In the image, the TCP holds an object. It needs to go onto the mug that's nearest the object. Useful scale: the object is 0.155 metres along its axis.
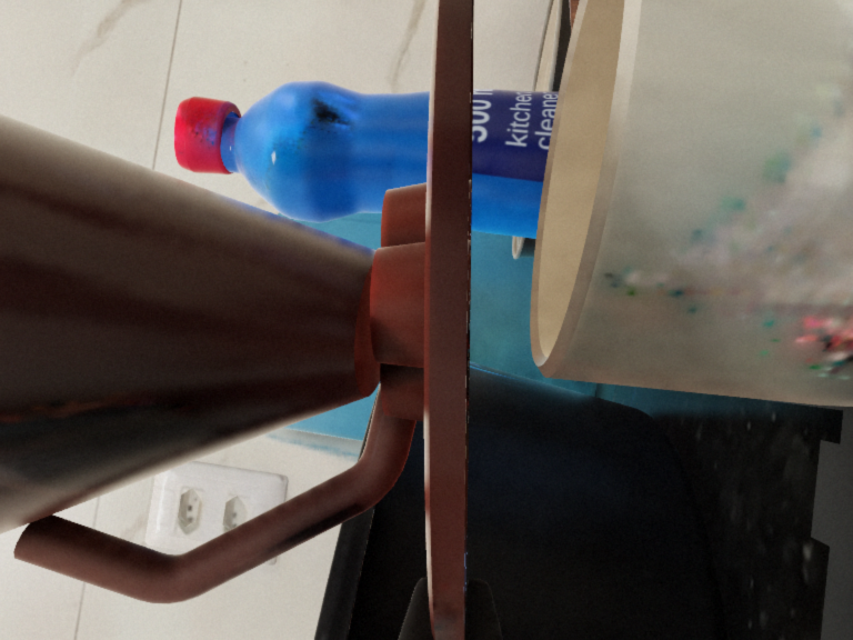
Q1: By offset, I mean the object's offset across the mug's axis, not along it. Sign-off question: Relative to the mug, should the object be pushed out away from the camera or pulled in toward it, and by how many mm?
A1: In toward the camera, 5.3 mm

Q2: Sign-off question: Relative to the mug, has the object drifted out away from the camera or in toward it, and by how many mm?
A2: Out away from the camera, 5.3 mm

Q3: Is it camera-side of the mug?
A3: No.

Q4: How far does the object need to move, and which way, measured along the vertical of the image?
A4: 31.3 mm toward the top

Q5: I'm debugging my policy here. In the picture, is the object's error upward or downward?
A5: Downward

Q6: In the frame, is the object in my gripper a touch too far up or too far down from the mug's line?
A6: down

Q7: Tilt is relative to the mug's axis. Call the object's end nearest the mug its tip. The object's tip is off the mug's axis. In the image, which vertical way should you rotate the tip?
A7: Down

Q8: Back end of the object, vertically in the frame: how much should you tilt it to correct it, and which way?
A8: 7°, up
